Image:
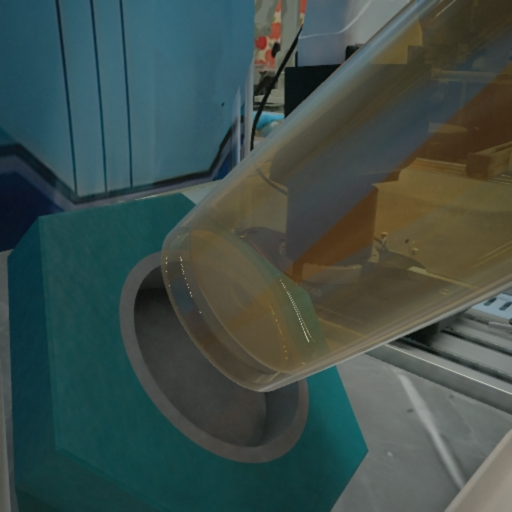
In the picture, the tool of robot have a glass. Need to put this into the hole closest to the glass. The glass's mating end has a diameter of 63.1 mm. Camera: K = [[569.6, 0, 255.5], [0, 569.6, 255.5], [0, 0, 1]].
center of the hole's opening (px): [223, 346]
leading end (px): [227, 306]
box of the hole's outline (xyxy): [134, 260, 298, 446]
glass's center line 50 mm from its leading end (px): [358, 219]
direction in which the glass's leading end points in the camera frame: [-0.77, 0.53, 0.37]
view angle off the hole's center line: 52°
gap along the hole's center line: 10 mm
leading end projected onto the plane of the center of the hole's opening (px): [208, 322]
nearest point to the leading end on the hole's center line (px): [242, 331]

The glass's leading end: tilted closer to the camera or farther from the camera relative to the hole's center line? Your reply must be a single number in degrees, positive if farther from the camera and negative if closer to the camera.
-9

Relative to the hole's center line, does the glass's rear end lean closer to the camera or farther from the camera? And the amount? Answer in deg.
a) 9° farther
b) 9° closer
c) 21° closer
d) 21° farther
a

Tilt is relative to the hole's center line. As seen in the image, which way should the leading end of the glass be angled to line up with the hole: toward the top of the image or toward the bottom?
bottom
